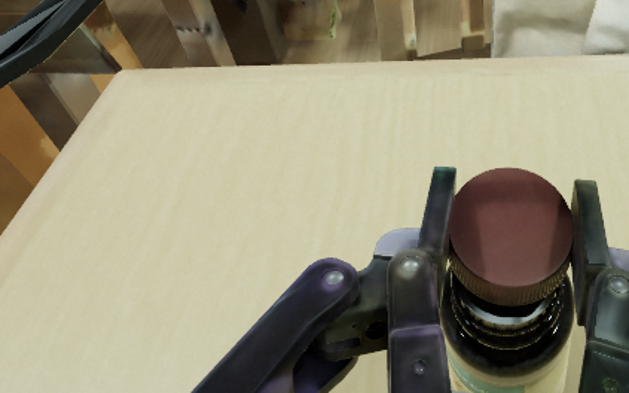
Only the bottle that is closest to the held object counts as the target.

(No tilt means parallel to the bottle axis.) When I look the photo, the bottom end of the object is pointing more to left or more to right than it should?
left
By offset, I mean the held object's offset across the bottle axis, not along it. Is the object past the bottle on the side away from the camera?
Yes
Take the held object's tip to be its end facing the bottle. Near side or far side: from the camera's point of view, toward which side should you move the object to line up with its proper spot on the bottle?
Near side
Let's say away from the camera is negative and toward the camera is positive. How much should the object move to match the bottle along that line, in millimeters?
+7.1 mm
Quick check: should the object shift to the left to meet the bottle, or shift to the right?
It should shift to the left.
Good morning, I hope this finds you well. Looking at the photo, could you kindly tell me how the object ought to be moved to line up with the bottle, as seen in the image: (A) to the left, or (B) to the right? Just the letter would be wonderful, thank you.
A
